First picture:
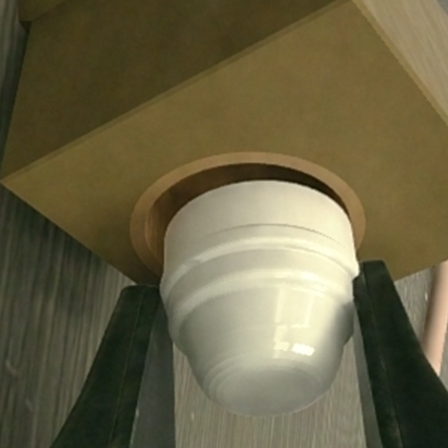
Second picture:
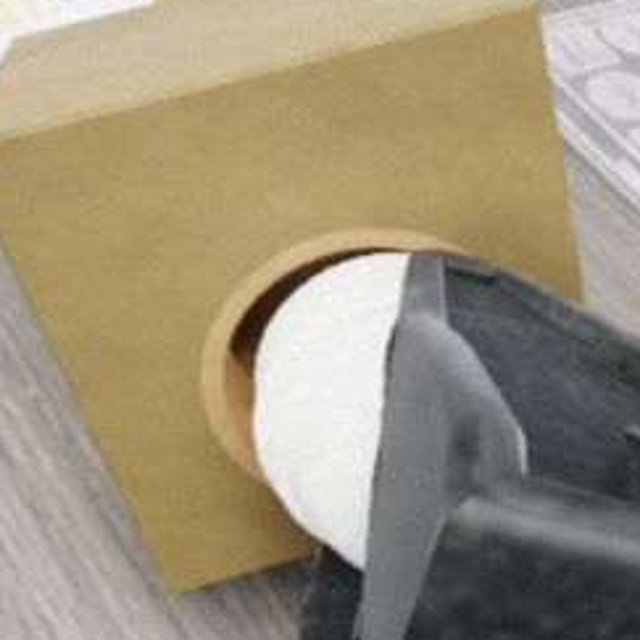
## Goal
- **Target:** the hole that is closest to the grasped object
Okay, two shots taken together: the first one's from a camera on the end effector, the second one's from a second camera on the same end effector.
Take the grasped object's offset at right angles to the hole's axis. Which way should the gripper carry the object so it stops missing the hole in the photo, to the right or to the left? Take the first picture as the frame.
It should carry it to the left.
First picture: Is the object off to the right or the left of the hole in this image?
The right
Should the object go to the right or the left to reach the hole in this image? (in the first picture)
The left
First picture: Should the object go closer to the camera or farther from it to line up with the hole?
Closer
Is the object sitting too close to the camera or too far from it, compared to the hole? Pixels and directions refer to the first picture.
Too far
